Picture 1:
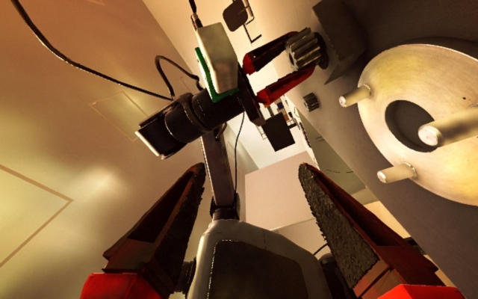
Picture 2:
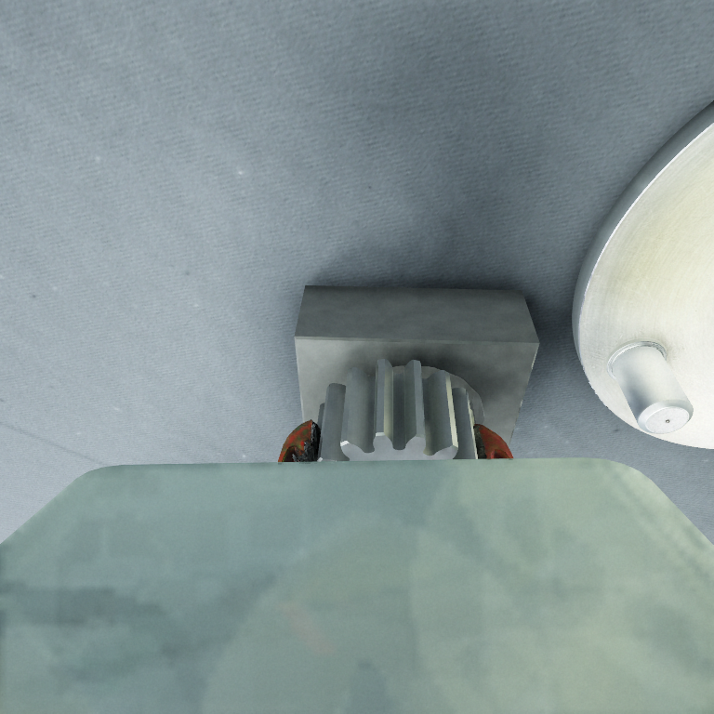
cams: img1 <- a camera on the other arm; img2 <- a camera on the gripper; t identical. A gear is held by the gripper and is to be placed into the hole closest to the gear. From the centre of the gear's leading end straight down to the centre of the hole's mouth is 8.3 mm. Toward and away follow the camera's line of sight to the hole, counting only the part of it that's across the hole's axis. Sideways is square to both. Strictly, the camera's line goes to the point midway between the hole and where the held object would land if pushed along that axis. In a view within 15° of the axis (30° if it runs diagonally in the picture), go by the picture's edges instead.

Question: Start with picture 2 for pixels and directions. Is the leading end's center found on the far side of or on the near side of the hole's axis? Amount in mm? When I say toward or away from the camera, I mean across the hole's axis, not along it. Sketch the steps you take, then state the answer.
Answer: Picture 2: leading end at [395, 413], hole at [410, 419]
Picture 1: leading end at [312, 46], hole at [319, 51]
Let g be the gap along the axis, d the offset away from picture 2's camera, and s the offset to the right in picture 2
s ≈ -4.3 mm
In picture 2 it looks -2.0 mm out along the axis: 0.74 g + 0.67 d + 0.01 s = -2.0
In picture 1 it looks 4.8 mm out along the axis: 0.94 g + 0.3 d - 0.15 s = 4.8
Solving: g = 8.3 mm, d = -12.1 mm
Answer: 12.1 mm to the near side
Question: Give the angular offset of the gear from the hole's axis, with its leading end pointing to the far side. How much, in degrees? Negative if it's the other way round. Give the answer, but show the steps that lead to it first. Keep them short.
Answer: Leading end at [395, 413]
10 mm back along its center line: [395, 440]
If it were straight, that would be at [395, 440]
The difference has a component of 0.0 px to the near side
At about 2.44 px/mm, that's 0.0 / 2.44 = 0.0 mm
Its rear end leans asin(0.0 / 10) = 0° that way
Answer: 0
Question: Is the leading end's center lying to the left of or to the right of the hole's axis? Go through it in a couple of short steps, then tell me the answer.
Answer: Leading end at [395, 413], hole at [410, 419]
Gap along the axis ≈ 8.3 mm
Pushed straight in, it lands at [395, 392]
Its miss has a component of 14.2 px left
Scale that way ≈ 3.35 px/mm
Offset = 14.2 / 3.35 = 4.2 mm
Answer: Left
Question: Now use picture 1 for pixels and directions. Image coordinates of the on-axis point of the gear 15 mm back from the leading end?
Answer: [299, 54]
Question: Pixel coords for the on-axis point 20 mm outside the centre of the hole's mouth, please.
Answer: [303, 61]
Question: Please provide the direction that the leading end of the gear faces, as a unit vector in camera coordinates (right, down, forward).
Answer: [0.86, -0.40, -0.31]
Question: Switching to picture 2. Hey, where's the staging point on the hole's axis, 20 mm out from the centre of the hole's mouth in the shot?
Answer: [412, 473]
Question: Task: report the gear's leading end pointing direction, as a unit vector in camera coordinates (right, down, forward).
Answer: [0.05, -0.66, 0.75]
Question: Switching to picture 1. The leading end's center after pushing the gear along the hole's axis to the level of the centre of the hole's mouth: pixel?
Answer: [319, 42]
